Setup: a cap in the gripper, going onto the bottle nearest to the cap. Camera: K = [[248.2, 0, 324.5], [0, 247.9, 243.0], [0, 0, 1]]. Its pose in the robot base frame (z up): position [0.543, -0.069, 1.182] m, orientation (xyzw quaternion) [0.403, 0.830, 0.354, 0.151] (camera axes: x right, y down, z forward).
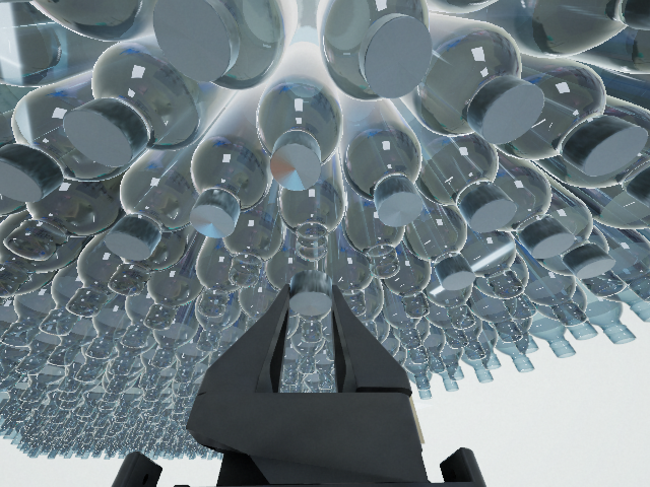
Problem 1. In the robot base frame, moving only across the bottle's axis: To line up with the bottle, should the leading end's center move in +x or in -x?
-x
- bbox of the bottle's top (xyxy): [295, 239, 327, 261]
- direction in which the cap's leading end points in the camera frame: [-0.02, -0.71, 0.71]
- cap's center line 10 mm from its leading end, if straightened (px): (311, 295)
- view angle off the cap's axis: 54 degrees
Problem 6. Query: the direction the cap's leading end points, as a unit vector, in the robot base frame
[-0.01, 0.02, -1.00]
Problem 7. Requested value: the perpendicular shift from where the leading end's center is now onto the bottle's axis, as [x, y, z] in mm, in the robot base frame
[-1.7, -0.9, 0.0]
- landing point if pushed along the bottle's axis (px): (311, 252)
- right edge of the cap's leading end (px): (331, 283)
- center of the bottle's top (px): (311, 250)
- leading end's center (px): (311, 282)
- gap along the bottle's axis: 0.0280 m
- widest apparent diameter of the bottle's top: 33 px
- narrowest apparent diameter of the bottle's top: 22 px
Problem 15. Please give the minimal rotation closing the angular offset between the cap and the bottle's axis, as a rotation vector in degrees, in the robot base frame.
[-1, 0, 0]
